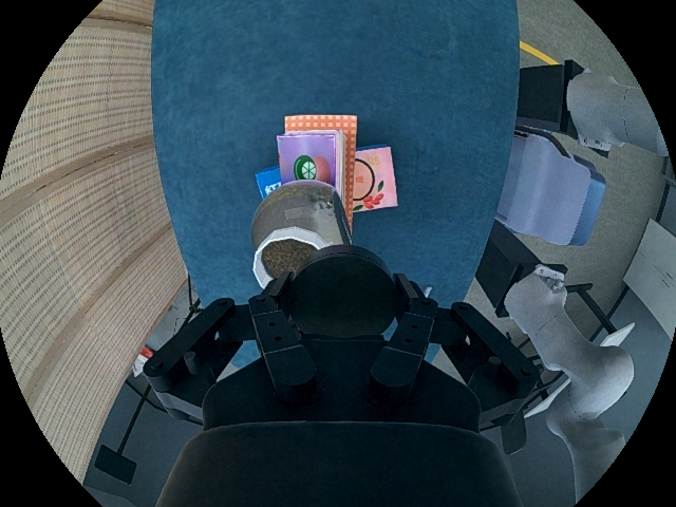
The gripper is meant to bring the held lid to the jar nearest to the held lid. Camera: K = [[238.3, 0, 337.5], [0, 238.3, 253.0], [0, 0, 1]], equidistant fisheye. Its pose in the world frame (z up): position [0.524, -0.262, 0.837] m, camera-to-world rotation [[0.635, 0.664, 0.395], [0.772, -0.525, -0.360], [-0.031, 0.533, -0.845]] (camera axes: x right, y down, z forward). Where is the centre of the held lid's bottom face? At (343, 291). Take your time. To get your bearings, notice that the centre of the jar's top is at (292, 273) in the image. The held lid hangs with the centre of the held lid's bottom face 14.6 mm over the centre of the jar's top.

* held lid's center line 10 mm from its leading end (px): (342, 300)
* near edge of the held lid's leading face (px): (353, 245)
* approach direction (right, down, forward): [0.03, -0.53, 0.85]
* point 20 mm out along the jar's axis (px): (286, 293)
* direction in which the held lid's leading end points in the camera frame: [0.03, -0.40, 0.92]
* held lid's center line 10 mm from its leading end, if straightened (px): (342, 302)
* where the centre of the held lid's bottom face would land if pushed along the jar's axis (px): (343, 277)
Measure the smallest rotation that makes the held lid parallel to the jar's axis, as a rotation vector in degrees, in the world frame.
[6, 6, 0]
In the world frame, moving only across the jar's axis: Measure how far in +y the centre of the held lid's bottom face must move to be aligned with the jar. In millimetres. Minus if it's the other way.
-25.5
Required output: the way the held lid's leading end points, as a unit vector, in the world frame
[0.11, -0.10, -0.99]
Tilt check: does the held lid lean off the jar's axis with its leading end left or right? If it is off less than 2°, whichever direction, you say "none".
none
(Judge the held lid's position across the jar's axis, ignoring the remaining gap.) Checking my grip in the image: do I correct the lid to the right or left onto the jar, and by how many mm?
Left, 34.8 mm
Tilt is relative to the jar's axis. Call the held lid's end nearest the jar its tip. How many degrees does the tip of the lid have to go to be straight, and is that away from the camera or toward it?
8°, toward the camera
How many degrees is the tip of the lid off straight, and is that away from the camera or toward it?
8°, away from the camera
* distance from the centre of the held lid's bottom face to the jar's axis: 35.0 mm
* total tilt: 9°
